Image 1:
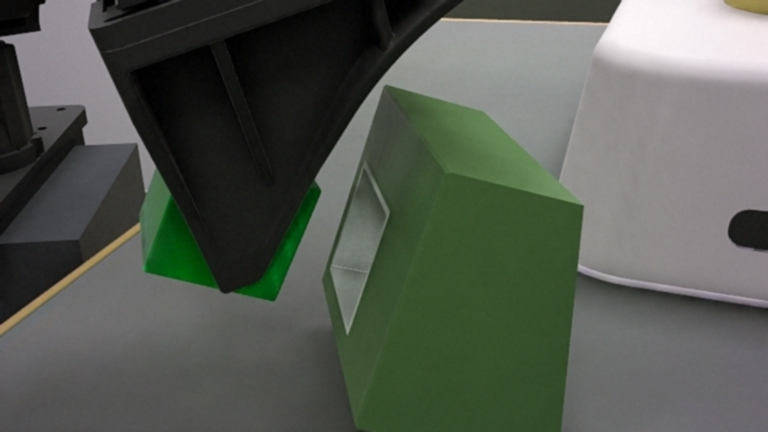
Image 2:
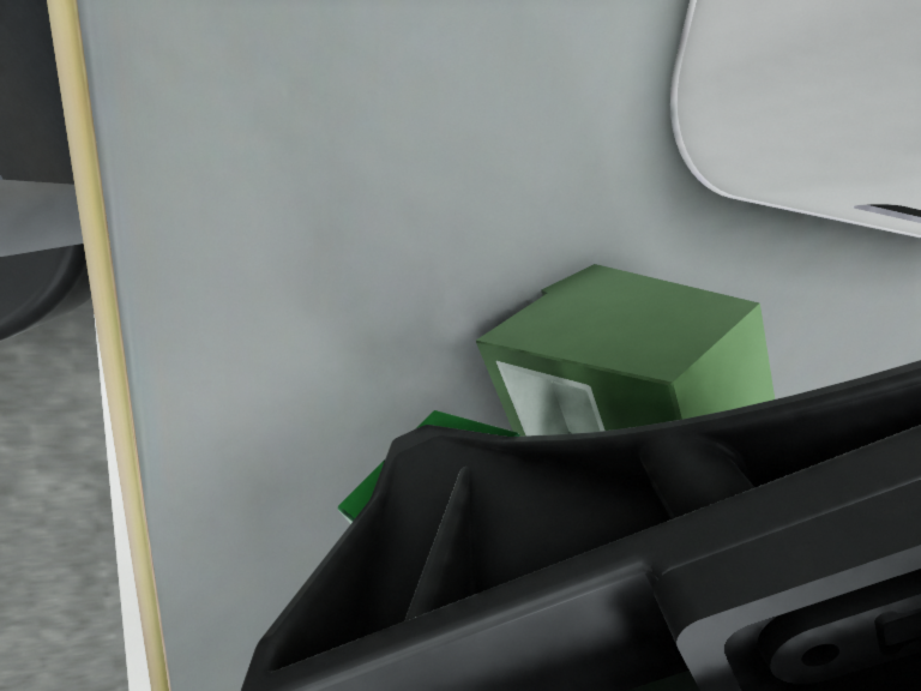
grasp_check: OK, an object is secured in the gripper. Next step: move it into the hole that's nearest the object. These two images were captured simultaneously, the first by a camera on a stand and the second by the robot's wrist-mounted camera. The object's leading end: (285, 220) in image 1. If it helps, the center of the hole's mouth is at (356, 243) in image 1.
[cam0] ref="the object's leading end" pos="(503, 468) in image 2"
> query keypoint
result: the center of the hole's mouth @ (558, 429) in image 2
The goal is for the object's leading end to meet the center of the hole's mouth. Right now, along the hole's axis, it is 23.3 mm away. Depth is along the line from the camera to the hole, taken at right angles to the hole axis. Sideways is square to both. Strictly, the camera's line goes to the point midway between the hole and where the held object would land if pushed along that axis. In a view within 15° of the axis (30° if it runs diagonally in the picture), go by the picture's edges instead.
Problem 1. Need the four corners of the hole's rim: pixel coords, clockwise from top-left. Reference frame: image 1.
(364, 166), (386, 215), (348, 327), (332, 266)

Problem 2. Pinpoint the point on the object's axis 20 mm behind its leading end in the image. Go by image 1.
(224, 203)

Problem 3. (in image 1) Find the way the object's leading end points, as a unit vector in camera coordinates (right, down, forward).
[0.87, 0.26, 0.43]

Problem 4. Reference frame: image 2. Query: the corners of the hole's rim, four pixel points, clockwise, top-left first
(501, 366), (586, 390), (623, 501), (538, 458)

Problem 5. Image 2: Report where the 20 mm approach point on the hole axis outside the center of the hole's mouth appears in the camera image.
(512, 468)

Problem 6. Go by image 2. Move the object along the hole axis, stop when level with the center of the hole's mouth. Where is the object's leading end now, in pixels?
(558, 422)

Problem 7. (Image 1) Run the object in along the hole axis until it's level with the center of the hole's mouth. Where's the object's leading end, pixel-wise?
(356, 235)

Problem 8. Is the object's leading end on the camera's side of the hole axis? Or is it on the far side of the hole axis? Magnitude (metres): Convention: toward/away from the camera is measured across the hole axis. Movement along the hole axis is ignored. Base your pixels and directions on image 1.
0.003 m to the far side

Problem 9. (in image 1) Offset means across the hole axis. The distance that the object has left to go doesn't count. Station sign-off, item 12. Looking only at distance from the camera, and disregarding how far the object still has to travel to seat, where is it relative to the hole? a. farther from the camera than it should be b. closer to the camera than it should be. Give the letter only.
a

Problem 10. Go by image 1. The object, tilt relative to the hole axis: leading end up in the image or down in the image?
down

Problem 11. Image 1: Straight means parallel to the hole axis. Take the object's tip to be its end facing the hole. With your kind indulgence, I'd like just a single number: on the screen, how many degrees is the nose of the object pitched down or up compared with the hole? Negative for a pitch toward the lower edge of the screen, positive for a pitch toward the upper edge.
-3°

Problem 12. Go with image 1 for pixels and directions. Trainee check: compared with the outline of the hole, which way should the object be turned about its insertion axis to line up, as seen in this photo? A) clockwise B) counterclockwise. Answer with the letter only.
A

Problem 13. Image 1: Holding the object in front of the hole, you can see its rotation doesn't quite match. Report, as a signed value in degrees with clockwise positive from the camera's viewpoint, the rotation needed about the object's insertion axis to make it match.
+2 degrees

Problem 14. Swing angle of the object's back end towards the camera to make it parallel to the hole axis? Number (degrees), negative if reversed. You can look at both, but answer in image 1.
-9
